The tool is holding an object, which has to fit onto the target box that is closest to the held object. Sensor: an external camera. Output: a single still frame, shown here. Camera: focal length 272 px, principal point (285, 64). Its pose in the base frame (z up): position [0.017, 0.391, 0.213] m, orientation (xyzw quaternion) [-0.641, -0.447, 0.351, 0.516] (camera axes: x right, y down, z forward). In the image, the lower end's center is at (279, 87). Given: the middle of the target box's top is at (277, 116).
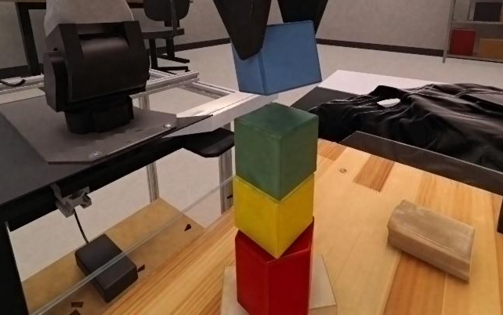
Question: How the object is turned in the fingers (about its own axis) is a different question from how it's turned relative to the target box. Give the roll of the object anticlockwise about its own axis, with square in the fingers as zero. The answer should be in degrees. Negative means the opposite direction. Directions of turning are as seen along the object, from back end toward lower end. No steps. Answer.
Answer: -15

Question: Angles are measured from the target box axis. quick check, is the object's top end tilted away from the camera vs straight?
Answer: yes

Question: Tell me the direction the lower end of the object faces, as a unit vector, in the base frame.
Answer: [0.22, 0.10, -0.97]

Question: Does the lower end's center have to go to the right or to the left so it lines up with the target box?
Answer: Left

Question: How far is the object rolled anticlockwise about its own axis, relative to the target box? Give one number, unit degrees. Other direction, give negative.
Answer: -19

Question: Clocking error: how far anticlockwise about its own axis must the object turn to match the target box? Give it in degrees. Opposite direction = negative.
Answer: 19

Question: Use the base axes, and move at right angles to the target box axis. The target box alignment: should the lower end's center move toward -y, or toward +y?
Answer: -y

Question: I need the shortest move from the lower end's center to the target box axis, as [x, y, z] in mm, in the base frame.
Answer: [1.1, -1.2, 0.0]

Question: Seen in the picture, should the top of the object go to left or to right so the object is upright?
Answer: right

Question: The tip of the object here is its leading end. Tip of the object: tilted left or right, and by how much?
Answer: Right by 10°

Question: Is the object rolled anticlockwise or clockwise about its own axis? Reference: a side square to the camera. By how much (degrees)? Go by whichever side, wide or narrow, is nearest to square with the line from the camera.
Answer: 27° anticlockwise
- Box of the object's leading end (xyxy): [238, 80, 323, 96]
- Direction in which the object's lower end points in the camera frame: [0.16, 0.99, 0.05]
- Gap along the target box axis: 1.37 cm
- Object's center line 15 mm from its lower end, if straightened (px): (279, 55)
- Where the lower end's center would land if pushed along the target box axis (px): (278, 115)
